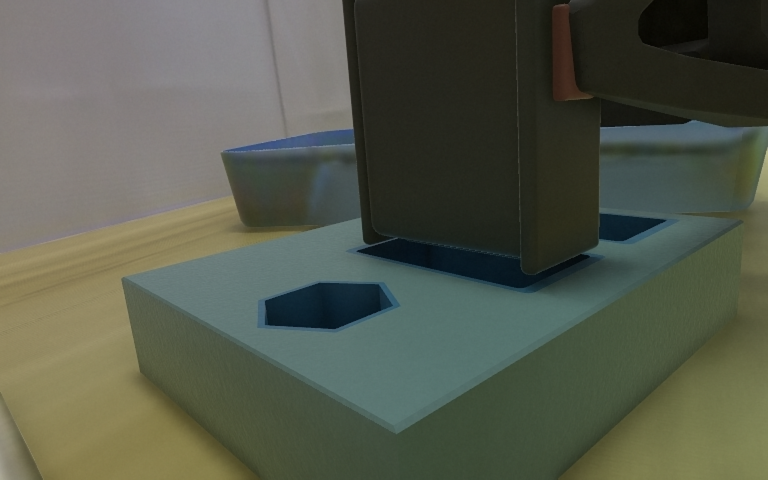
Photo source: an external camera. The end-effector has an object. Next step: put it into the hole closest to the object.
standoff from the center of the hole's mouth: 1 mm
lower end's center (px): (472, 250)
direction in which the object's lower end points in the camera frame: [0.08, 0.97, 0.23]
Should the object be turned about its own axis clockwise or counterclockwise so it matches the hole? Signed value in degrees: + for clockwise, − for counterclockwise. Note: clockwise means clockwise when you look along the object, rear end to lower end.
1
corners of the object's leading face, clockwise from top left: (363, 248), (431, 229), (598, 252), (533, 282)
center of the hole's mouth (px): (464, 253)
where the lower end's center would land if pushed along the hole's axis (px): (472, 255)
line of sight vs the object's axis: 75°
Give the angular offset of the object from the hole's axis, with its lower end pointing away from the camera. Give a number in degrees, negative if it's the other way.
-1
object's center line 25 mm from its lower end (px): (467, 140)
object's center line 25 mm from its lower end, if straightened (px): (467, 140)
